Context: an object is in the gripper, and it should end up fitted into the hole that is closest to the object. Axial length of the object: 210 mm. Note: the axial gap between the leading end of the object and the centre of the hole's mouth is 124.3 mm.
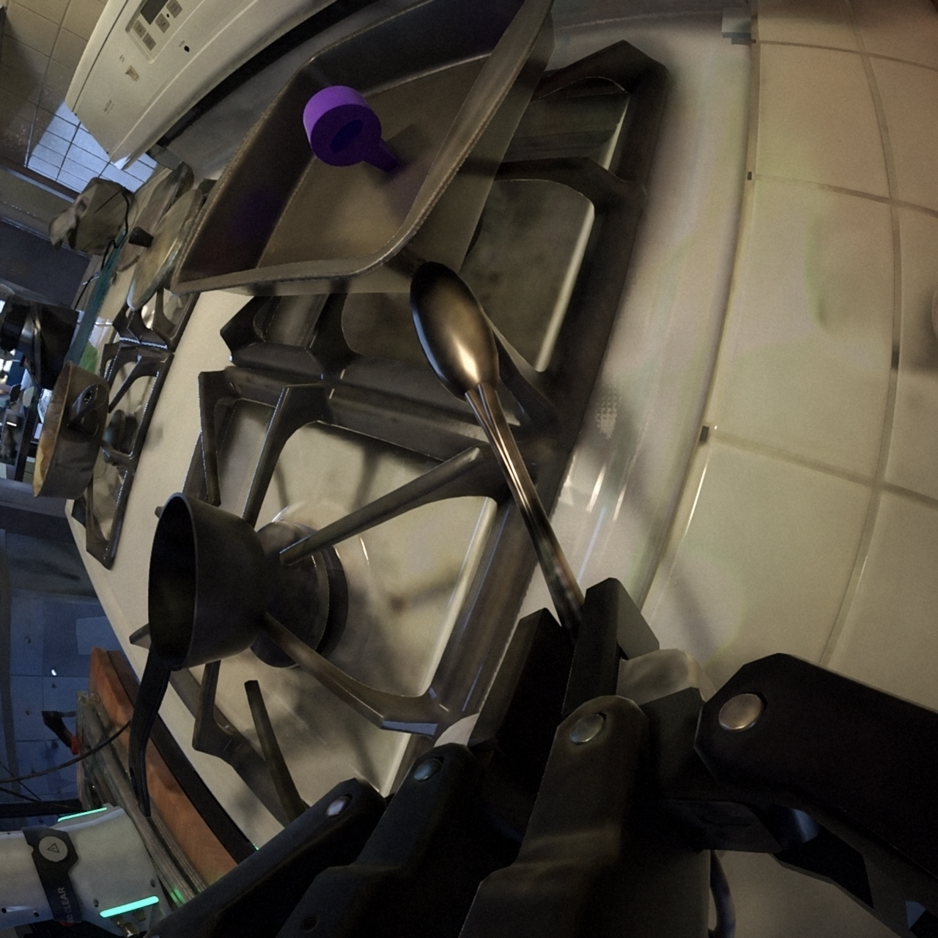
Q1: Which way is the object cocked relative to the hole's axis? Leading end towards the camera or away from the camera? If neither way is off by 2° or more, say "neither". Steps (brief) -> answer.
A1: If it were straight, the object would be seen about 41° from end-on
It's seen about 41° from end-on
Its tail end leans 41 - 41 = 0°
Answer: neither
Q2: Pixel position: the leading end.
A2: [420, 266]
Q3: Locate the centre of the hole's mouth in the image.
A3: [346, 136]
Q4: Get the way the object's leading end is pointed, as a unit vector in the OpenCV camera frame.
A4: [-0.35, -0.84, 0.42]
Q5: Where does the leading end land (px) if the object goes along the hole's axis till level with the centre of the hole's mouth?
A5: [352, 133]
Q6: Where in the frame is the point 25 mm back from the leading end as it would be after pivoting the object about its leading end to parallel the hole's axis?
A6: [445, 315]
